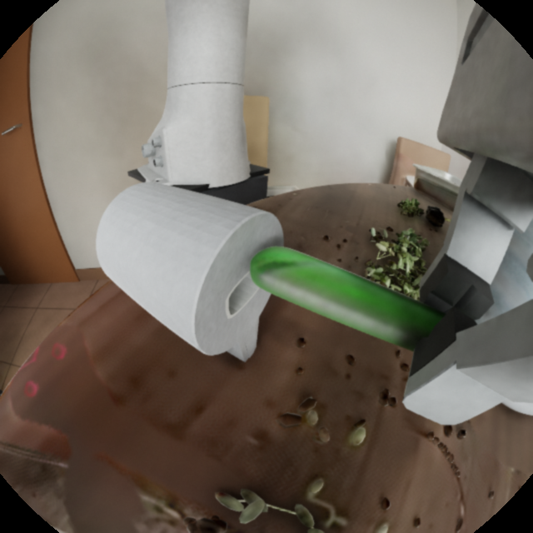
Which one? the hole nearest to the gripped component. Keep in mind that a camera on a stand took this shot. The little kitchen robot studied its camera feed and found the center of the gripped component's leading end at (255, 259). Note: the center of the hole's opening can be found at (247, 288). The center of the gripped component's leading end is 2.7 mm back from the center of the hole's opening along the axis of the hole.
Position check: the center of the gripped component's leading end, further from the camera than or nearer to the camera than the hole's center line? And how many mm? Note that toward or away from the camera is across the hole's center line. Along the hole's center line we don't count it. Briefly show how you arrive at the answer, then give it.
Leading end at (255, 259), hole at (247, 288)
Gap along the axis ≈ 2.7 mm
Pushed straight in, it lands at (248, 256)
Its miss has a component of 12.9 px nearer to the camera
Scale that way ≈ 1.39 px/mm
Offset = 12.9 / 1.39 = 9.3 mm
Answer: Nearer, 9.3 mm
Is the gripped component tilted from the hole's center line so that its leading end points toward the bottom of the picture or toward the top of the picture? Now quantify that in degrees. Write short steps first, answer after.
Leading end at (255, 259)
50 mm back along its center line: (423, 330)
If it were straight, that would be at (424, 328)
The difference has a component of 1.8 px toward the bottom of the picture
At about 3.96 px/mm, that's 1.8 / 3.96 = 0.5 mm
Its rear end leans asin(0.5 / 50) = 1° that way, so its leading end points toward the top of the picture
Answer: Up, 1 degree
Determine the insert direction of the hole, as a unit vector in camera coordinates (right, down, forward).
[-0.86, -0.36, 0.37]
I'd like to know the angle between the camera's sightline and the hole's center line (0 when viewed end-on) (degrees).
66 degrees
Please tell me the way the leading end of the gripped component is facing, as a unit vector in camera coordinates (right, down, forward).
[-0.85, -0.36, 0.37]
